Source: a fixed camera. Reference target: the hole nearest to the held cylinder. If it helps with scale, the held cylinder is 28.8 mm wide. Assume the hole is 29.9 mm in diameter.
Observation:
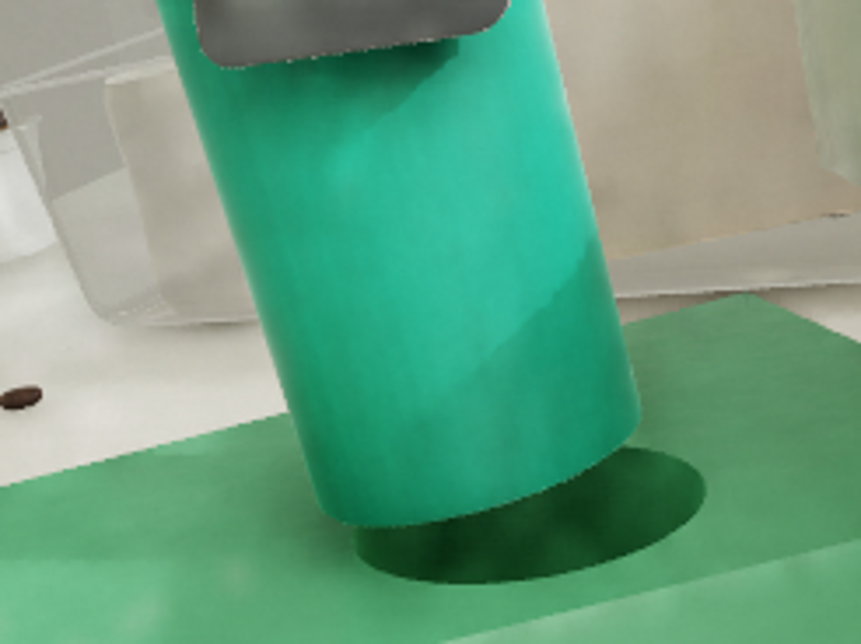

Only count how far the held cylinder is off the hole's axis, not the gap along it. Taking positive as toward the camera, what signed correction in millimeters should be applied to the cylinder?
+4 mm
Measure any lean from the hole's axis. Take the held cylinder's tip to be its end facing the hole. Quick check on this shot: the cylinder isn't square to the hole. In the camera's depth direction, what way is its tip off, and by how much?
Toward the camera, 2°
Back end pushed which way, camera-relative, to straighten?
Toward the camera.
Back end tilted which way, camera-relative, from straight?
Away from the camera.
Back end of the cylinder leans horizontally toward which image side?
Left
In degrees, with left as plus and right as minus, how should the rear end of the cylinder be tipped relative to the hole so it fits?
-7°
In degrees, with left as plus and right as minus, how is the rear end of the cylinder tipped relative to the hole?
+7°
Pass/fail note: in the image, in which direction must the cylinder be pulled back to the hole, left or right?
Right
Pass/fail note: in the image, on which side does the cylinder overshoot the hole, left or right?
Left
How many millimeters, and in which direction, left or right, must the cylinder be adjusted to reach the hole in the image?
3 mm, right
